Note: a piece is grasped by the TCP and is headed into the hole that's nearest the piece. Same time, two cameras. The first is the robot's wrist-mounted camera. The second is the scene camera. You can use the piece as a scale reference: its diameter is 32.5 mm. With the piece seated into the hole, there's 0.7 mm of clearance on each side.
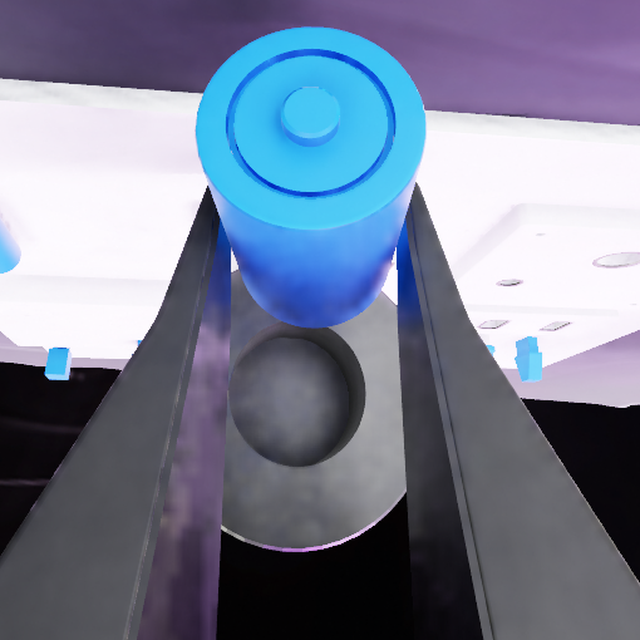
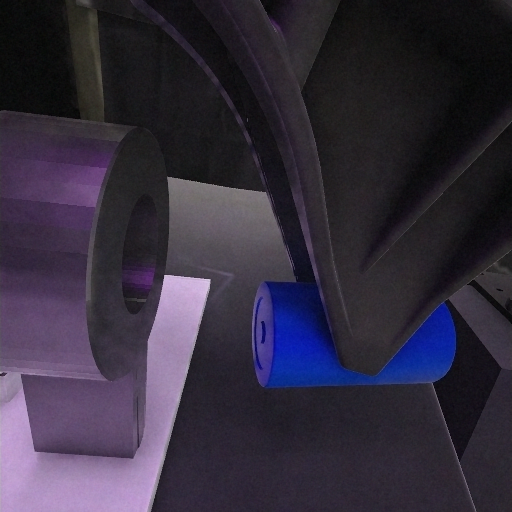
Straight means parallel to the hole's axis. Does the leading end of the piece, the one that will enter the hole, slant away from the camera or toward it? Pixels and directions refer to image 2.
toward

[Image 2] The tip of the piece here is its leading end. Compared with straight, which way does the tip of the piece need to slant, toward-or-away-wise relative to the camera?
Away from the camera

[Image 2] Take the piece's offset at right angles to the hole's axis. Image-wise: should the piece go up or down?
Up

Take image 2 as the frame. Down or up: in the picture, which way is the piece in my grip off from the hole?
down

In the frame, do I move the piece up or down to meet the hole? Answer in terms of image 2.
up

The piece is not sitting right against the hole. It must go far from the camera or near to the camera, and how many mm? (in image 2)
Near to the camera, by 12 mm.

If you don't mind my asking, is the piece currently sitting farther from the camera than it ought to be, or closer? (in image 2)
farther

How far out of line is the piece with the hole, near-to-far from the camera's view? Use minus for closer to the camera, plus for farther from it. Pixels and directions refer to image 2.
+12 mm

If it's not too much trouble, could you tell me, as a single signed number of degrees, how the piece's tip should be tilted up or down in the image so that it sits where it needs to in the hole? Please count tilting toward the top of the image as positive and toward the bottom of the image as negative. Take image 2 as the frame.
+4°

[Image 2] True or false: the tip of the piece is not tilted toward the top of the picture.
True
